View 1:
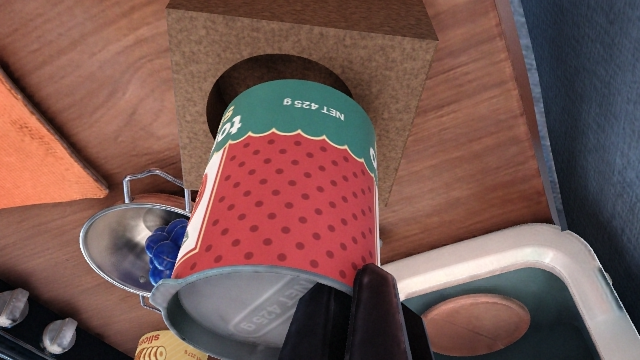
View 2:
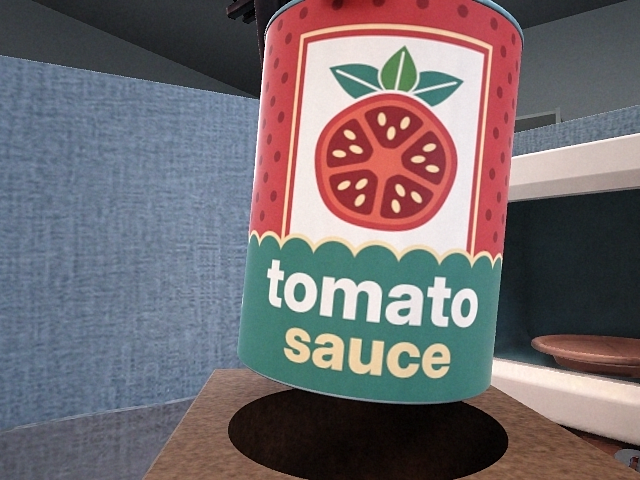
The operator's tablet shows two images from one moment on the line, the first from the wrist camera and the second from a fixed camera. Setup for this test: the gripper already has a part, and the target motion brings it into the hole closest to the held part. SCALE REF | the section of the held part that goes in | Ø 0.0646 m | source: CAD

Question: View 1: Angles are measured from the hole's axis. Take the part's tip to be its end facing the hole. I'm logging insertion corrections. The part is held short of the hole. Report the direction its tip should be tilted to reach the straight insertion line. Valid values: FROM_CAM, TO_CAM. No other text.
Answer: FROM_CAM

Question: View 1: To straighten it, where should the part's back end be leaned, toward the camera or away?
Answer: It should be leaned toward the camera.

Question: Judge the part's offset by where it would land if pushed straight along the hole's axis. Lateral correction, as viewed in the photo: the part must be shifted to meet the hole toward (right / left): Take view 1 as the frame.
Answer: Left

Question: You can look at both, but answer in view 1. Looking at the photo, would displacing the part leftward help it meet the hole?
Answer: Yes

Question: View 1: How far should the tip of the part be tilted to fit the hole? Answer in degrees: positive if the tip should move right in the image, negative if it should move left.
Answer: -3°
